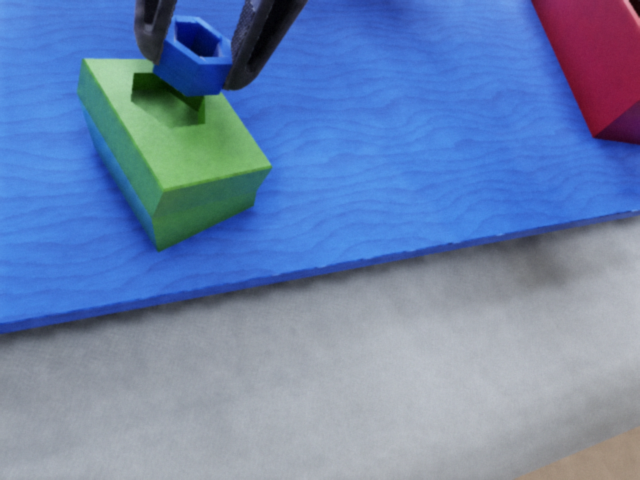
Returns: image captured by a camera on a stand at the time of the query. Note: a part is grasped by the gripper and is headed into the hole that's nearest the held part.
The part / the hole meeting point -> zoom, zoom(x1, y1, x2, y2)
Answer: zoom(110, 0, 260, 150)
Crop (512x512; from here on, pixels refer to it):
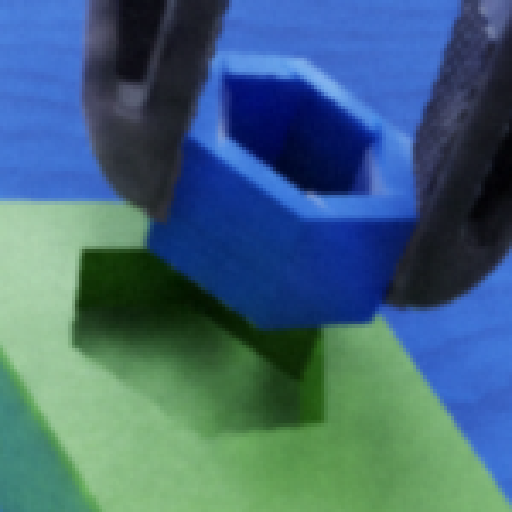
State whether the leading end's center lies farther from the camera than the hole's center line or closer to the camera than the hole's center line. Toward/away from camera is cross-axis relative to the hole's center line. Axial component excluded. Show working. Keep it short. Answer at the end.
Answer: Leading end at (262, 246), hole at (205, 337)
Gap along the axis ≈ 7.1 mm
Pushed straight in, it lands at (240, 305)
Its miss has a component of 43.2 px farther from the camera
Scale that way ≈ 6.88 px/mm
Offset = 43.2 / 6.88 = 6.3 mm
=> farther
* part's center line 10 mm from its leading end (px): (297, 154)
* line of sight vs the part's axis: 55°
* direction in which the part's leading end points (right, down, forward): [-0.50, 0.52, 0.69]
